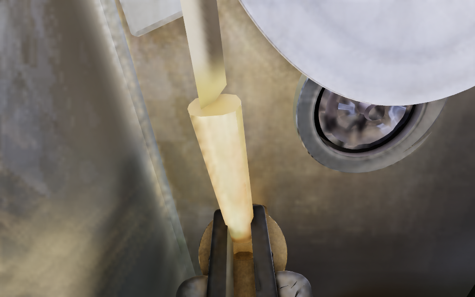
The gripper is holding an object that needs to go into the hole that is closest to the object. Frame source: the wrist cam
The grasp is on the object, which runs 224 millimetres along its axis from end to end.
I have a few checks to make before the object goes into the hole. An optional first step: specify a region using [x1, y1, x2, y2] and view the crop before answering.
[160, 160, 290, 290]
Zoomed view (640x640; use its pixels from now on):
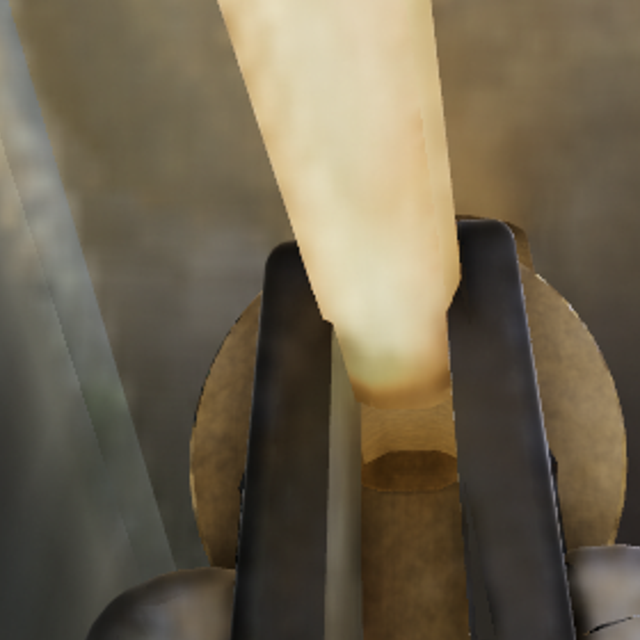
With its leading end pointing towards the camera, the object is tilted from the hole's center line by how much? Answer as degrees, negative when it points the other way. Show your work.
If it were straight, the object would be seen about 23° from end-on
It's seen about 24° from end-on
Its tail end leans 24 - 23 = 1° away from the camera, so its leading end points towards the camera
Answer: +1
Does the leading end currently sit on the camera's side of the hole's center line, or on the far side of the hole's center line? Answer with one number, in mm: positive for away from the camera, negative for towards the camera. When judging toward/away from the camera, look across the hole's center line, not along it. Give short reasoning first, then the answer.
Leading end at x=403, y=356, hole at x=404, y=424
Gap along the axis ≈ 7.8 mm
Pushed straight in, it lands at x=408, y=388
Its miss has a component of 34.7 px away from the camera
Scale that way ≈ 10.08 px/mm
Offset = 34.7 / 10.08 = 3.4 mm
Answer: +3.4
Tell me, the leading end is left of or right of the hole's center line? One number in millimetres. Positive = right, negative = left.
+0.9
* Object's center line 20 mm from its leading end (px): x=387, y=253
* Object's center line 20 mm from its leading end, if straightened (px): x=389, y=257
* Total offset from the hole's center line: 3.6 mm
